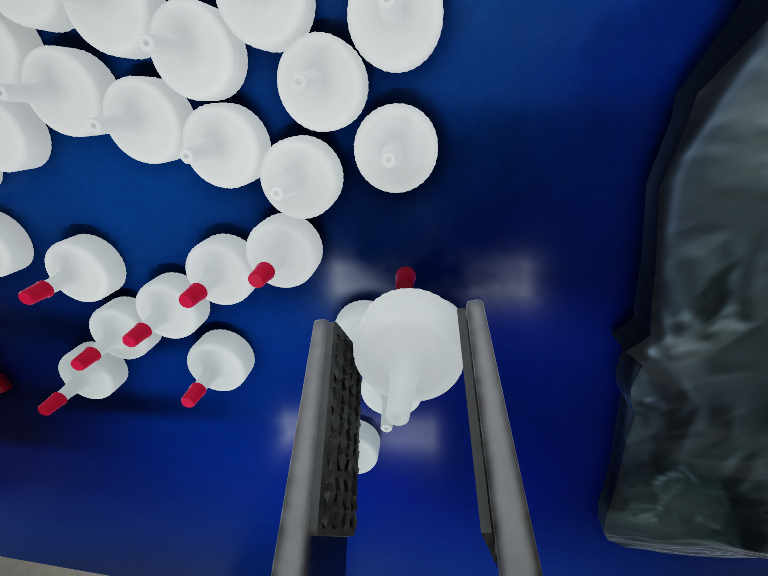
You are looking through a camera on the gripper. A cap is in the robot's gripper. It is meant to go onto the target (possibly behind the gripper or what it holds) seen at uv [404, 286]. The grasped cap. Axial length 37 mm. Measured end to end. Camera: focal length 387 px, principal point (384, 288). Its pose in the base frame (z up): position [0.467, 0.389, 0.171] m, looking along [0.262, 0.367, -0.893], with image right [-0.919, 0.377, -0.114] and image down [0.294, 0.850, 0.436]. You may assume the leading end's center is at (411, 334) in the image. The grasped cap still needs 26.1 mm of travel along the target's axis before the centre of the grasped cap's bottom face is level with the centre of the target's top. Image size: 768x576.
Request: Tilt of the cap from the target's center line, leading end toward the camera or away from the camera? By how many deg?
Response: 1.1 degrees away
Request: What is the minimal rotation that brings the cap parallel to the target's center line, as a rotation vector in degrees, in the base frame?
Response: [-2, -2, 0]
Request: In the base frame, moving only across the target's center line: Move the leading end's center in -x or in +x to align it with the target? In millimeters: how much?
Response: 2 mm +x
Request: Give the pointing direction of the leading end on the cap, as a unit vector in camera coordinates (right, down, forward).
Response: [0.15, -0.41, 0.90]
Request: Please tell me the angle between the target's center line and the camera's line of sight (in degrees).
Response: 26.0
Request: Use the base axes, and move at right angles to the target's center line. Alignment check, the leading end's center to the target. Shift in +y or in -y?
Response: -y
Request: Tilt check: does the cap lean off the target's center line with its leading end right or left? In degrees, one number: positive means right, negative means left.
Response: 2.3
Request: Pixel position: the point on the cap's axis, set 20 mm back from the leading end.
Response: (404, 372)
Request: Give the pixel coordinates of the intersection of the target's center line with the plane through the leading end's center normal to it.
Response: (398, 322)
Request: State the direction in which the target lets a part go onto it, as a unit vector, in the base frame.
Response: [0.00, 0.00, -1.00]
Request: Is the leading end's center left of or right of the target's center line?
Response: right
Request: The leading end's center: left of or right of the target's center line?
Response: right
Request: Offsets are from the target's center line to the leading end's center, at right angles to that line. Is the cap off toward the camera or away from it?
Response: away
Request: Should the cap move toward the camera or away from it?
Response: toward
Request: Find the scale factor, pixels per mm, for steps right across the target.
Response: 2.7
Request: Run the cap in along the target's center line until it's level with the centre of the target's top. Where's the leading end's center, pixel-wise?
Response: (414, 297)
